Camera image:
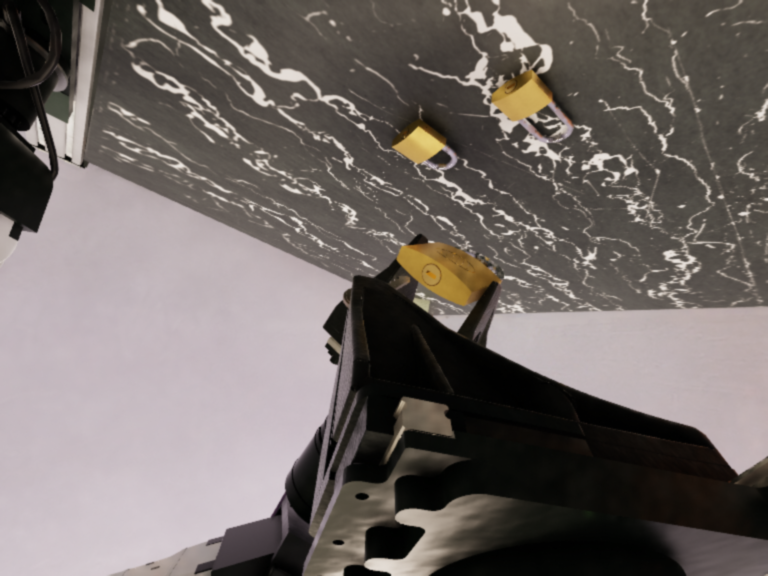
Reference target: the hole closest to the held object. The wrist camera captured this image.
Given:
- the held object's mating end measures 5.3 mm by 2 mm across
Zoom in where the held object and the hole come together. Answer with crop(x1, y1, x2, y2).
crop(370, 210, 470, 310)
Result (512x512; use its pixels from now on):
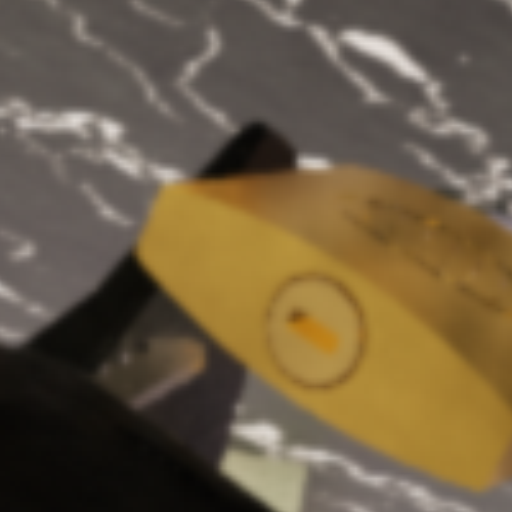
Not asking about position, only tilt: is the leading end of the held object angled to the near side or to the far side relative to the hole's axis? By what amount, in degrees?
1.6 degrees to the far side
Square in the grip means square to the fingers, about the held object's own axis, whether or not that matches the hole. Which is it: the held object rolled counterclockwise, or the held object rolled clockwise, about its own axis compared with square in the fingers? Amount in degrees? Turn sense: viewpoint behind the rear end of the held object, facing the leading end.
Unclear from this view: somewhere between 12.0 degrees clockwise and 15.0 degrees counterclockwise. A closer look or another angle would help.
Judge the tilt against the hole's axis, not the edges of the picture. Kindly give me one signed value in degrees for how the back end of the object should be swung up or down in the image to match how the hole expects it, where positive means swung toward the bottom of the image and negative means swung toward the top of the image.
-10.0°
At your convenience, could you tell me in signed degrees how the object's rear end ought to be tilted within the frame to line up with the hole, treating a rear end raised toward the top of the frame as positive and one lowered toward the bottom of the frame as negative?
+10.0°
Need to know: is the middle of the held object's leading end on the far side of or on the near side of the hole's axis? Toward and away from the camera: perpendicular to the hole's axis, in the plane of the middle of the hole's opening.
near side
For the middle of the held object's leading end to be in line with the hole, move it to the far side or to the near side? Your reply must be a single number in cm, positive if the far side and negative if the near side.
0.14
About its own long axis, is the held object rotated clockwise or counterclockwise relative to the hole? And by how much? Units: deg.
Hard to tell from this view: somewhere between 18.0 degrees clockwise and 10.0 degrees counterclockwise. A closer look or another angle would help.
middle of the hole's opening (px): [313, 331]
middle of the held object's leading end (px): [196, 349]
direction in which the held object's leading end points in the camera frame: [0.56, -0.31, 0.77]
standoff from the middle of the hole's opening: 2.22 cm
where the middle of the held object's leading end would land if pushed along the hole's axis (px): [323, 321]
